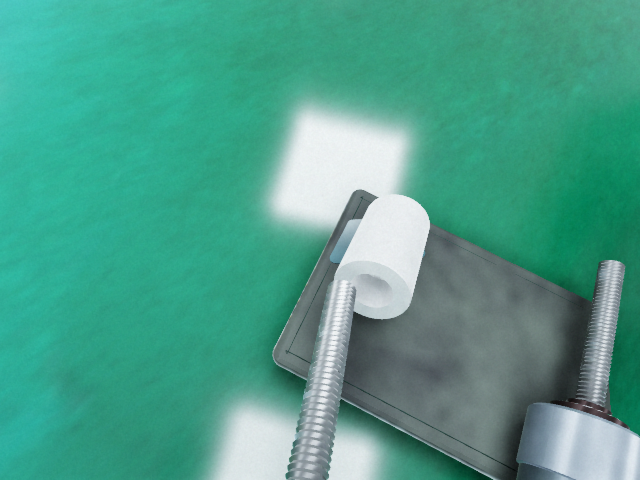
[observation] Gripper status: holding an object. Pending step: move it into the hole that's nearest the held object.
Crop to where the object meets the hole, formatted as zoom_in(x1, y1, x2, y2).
zoom_in(250, 210, 450, 410)
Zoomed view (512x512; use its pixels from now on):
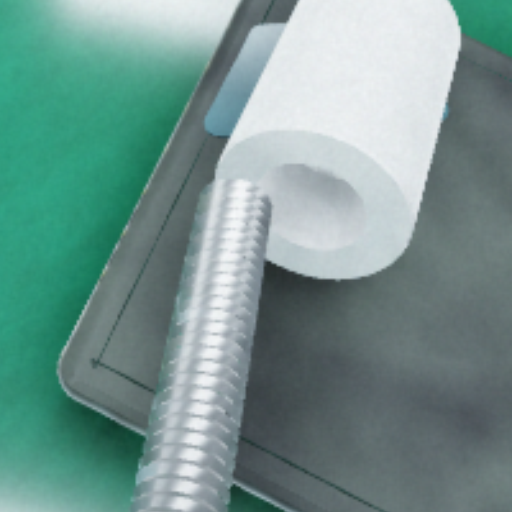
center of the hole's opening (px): (309, 208)
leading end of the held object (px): (235, 205)
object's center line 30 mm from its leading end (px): (187, 463)
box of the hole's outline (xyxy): [254, 163, 367, 249]
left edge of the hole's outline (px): (255, 185)
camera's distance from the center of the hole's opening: 11.7 cm
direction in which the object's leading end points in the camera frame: [0.18, -0.63, 0.75]
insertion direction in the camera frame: [0.35, -0.58, 0.74]
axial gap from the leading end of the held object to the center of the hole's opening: 8.7 mm
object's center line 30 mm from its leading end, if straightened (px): (126, 443)
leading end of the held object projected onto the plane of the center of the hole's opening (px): (258, 153)
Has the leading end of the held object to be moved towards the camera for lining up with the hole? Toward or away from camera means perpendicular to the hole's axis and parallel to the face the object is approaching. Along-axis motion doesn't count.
no
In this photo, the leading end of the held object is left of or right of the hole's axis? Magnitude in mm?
left, 7.7 mm
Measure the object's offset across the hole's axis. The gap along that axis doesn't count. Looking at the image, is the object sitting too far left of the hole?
Yes
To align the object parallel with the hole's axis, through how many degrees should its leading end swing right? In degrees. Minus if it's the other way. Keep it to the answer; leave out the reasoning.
10.3
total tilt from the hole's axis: 10.3°
